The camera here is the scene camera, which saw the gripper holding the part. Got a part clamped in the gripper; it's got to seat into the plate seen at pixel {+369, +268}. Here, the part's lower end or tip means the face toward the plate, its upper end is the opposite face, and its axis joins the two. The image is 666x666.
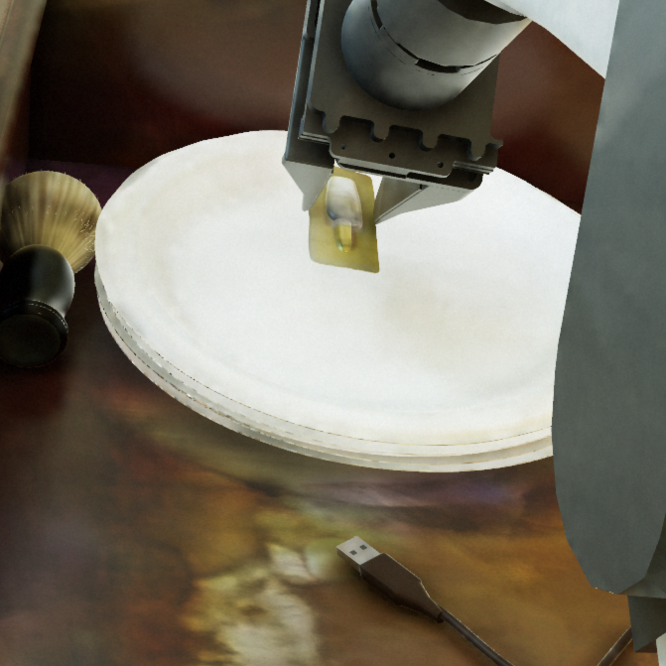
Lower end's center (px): (339, 215)
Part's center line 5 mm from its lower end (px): (342, 207)
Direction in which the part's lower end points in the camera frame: [-0.19, 0.71, 0.68]
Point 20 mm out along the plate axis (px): (376, 231)
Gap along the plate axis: 26.0 mm
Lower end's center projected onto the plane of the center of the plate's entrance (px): (332, 263)
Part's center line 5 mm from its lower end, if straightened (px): (341, 206)

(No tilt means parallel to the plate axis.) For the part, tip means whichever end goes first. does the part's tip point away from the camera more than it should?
yes

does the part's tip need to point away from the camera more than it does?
no

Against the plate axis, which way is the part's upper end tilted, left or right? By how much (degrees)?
Right, 8 degrees

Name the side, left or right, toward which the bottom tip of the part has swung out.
left
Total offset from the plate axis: 17.5 mm
